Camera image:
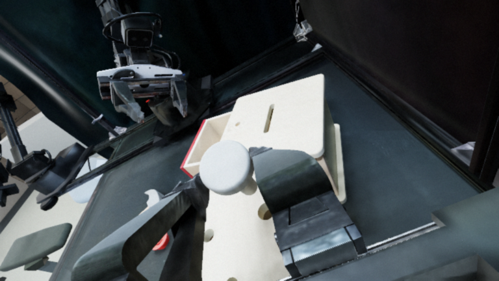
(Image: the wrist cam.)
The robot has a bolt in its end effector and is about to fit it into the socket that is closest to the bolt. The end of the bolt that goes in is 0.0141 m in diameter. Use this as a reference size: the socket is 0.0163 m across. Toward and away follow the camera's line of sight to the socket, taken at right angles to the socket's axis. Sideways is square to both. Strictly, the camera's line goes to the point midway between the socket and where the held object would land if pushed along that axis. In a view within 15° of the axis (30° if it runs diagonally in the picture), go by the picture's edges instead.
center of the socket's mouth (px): (266, 210)
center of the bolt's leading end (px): (249, 187)
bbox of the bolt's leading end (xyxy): [241, 178, 257, 195]
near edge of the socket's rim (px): (271, 217)
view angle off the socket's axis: 37°
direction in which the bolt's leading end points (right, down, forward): [0.29, 0.43, 0.86]
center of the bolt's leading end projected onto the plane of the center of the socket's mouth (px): (263, 203)
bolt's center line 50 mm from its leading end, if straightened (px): (216, 148)

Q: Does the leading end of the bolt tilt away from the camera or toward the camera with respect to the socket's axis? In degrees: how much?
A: away, 21°

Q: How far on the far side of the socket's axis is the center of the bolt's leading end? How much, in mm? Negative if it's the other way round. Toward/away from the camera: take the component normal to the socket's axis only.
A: 8.3
